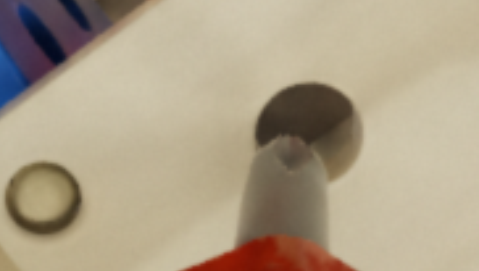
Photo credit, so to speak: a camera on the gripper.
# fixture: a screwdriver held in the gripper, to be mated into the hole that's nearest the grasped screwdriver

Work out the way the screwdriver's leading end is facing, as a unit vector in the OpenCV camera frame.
[0.08, -0.30, 0.95]
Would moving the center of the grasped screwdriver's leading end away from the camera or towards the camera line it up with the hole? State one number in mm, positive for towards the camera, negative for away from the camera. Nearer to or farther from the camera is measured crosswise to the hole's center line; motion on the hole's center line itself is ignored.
-1.9
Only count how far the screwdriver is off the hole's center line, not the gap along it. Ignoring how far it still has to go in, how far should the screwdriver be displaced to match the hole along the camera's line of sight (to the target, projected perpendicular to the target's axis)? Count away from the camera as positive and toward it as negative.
+1.9 mm
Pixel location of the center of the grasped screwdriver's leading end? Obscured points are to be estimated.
(287, 148)
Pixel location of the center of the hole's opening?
(309, 135)
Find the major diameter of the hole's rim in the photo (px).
108
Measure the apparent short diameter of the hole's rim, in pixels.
102
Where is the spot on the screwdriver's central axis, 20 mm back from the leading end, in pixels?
(284, 211)
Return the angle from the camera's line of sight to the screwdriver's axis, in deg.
21
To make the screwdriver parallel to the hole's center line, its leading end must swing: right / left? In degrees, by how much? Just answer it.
7° left
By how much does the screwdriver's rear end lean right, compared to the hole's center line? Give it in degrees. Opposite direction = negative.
-7
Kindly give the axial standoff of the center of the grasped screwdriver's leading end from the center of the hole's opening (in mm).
8.9
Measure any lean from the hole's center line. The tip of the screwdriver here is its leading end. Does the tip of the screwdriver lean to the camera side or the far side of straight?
It leans to the camera side, by 3°.
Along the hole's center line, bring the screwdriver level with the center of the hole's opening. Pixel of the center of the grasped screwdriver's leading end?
(282, 130)
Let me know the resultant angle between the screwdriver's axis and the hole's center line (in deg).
8
